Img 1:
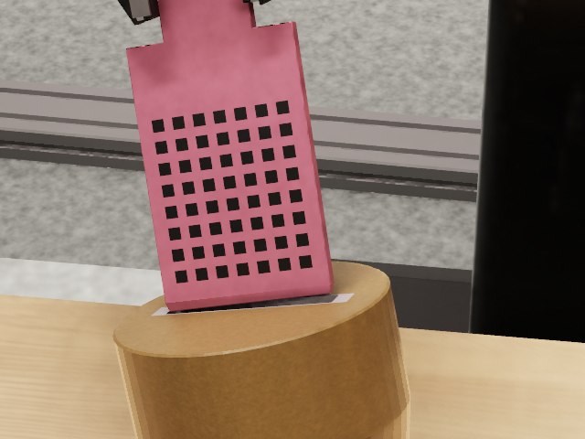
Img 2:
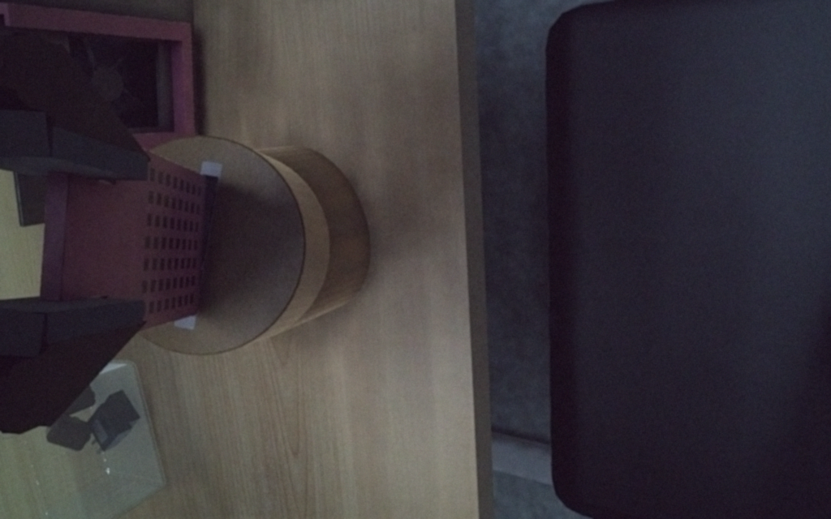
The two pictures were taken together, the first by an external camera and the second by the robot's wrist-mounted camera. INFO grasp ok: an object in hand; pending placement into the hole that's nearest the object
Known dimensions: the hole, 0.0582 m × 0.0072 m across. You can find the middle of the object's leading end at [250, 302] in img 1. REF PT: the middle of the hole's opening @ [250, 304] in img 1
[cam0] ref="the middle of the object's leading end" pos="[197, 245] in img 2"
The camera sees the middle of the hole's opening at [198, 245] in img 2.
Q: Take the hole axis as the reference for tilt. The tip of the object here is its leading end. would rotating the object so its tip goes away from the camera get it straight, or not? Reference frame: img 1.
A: yes
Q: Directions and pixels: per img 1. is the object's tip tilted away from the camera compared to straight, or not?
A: no
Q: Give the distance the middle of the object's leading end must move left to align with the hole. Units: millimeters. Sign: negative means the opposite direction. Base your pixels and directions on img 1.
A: 0.0
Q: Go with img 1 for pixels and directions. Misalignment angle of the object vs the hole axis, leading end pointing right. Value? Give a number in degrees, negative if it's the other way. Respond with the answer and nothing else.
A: -3
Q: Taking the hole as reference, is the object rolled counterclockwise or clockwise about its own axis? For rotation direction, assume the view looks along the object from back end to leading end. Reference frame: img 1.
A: counterclockwise
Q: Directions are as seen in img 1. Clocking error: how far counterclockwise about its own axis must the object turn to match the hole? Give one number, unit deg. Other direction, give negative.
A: -6
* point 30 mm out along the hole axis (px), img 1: [232, 215]
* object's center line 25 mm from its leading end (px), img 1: [238, 225]
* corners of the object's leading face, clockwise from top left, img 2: [196, 178], [207, 178], [198, 312], [187, 311]
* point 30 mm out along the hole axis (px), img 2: [159, 243]
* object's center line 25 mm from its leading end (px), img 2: [177, 243]
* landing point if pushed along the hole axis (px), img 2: [198, 245]
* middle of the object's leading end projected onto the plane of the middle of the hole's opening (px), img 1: [250, 304]
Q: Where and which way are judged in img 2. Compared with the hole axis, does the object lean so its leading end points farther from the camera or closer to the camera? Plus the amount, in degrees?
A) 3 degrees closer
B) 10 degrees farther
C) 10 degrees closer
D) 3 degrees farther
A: B
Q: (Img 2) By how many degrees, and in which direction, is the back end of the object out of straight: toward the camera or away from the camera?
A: 10°, toward the camera
